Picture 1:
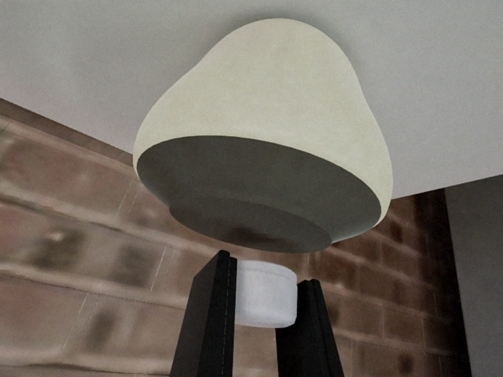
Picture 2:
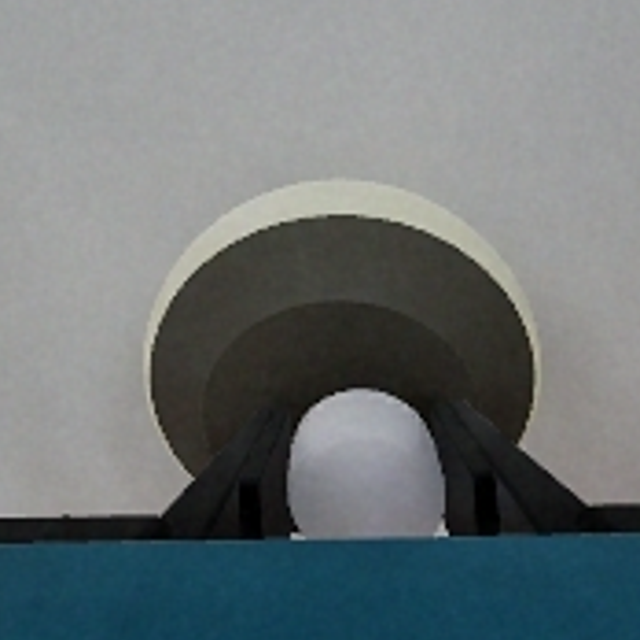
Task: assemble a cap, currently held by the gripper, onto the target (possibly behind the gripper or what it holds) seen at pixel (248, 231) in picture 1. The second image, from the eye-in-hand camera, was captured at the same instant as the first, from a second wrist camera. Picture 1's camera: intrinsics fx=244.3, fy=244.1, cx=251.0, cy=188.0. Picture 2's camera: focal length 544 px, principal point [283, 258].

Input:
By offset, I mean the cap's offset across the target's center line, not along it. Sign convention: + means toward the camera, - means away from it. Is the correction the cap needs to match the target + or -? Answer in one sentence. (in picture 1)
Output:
The correction is -.

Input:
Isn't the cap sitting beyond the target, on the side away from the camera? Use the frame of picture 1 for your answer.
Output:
No

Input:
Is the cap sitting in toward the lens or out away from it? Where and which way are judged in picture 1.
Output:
in

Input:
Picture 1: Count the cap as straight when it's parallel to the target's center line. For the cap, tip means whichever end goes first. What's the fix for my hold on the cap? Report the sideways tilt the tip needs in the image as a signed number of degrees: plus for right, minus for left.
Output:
5°

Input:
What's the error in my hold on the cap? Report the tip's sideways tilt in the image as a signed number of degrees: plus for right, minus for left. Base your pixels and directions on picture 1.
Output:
-5°

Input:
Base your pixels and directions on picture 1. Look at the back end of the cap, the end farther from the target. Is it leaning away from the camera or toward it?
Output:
Toward it

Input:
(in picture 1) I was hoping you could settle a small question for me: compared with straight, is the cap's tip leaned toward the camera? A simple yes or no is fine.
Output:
No

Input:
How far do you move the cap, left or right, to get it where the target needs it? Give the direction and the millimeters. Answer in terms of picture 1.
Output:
7 mm left

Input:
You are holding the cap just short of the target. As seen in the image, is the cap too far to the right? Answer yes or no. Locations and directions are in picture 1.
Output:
Yes
